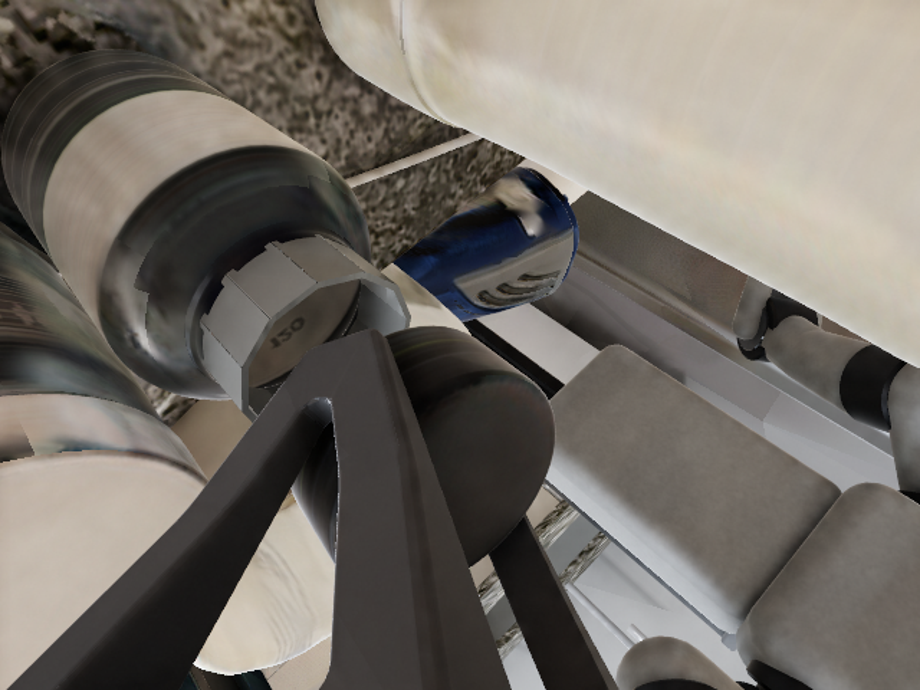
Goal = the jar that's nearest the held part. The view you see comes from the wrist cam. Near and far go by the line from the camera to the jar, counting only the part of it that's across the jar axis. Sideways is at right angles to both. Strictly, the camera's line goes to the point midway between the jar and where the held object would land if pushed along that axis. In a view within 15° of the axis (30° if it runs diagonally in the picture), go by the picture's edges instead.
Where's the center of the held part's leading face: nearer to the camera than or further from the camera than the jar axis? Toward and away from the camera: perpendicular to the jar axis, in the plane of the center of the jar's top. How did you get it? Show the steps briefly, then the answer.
Leading end at [400, 430], jar at [332, 360]
Gap along the axis ≈ 20.0 mm
Pushed straight on, it lands at [343, 375]
Its miss has a component of 17.8 px further from the camera
Scale that way ≈ 3.02 px/mm
Offset = 17.8 / 3.02 = 5.9 mm
Final answer: Further
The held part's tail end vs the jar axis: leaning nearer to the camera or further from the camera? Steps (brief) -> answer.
If it were straight, the held part would be seen about 59° from end-on
It's seen about 46° from end-on
Its tail end leans 59 - 46 = 13° nearer to the camera, so its leading end points further from the camera
Final answer: Nearer
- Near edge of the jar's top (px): [279, 308]
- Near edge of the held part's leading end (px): [333, 363]
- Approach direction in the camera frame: [-0.66, -0.52, 0.53]
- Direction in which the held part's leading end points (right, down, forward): [-0.55, -0.44, 0.71]
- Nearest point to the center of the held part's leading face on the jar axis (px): [391, 417]
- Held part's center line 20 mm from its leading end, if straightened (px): [468, 497]
